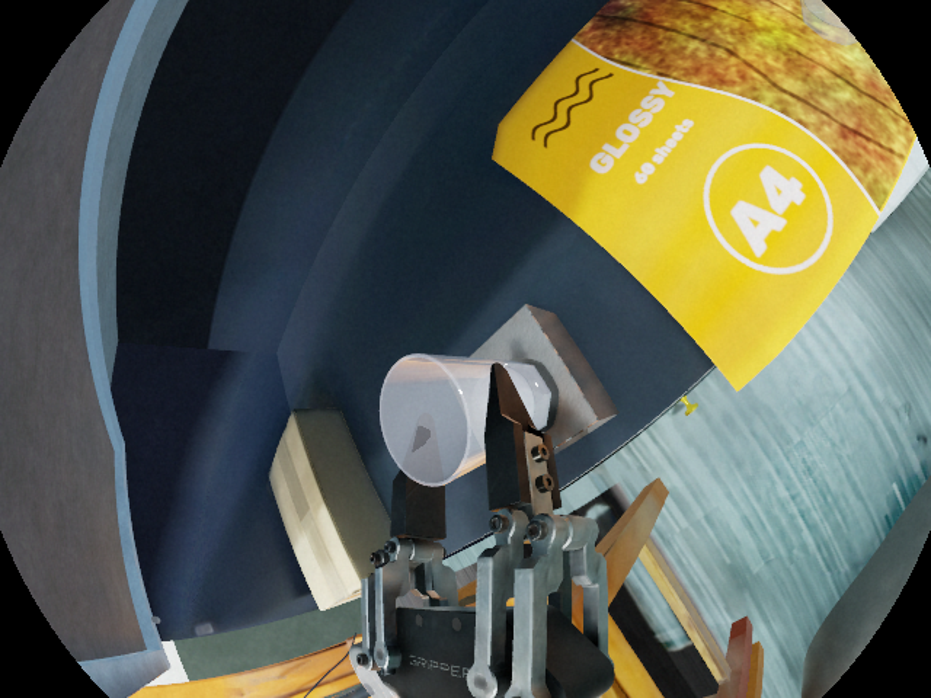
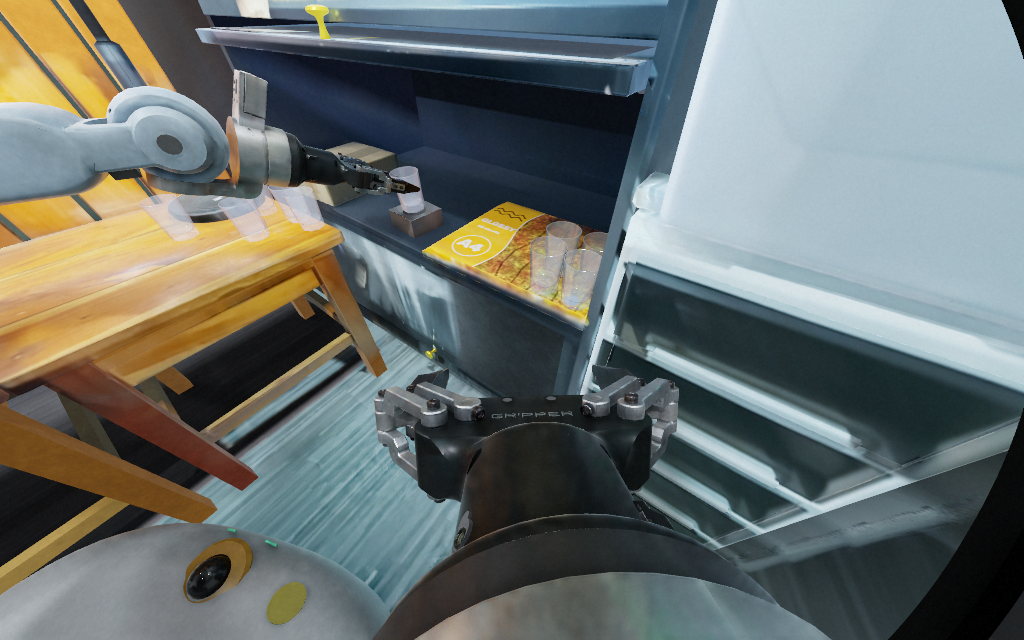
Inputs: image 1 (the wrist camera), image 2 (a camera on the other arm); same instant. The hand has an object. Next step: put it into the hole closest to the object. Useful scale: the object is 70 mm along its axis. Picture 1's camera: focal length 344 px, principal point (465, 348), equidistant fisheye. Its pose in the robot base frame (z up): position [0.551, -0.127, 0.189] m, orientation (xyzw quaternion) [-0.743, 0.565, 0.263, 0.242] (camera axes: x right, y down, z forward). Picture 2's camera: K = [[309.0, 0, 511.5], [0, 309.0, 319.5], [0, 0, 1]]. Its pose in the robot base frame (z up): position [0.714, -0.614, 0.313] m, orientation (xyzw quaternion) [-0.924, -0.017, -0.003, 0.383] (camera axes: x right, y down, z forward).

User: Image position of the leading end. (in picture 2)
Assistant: (414, 208)
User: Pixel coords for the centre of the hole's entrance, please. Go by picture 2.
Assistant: (414, 210)
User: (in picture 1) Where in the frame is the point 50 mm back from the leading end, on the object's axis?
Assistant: (453, 414)
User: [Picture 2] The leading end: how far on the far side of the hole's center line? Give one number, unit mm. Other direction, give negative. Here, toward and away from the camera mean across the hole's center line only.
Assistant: -0.2
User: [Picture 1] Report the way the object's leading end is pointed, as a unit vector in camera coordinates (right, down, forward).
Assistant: [0.65, -0.01, 0.76]
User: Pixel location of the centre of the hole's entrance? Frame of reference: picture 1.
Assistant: (521, 399)
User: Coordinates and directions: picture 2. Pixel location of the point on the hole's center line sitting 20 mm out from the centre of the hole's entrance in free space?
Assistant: (412, 200)
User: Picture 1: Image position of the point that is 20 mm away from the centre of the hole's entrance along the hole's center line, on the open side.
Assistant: (499, 401)
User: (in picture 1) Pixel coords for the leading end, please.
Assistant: (517, 399)
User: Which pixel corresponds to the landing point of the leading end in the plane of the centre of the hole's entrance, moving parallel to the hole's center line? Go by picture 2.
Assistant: (414, 210)
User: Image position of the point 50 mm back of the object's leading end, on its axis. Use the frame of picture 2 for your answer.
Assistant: (406, 182)
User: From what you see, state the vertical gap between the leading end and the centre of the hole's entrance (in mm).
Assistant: 3.5 mm
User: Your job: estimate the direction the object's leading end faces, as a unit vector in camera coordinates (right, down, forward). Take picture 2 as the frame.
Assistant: [0.05, 0.68, 0.73]
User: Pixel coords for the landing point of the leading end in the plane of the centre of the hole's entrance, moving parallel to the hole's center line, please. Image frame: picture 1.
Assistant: (521, 399)
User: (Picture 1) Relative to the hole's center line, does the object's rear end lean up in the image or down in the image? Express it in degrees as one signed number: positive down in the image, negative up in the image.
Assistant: 4
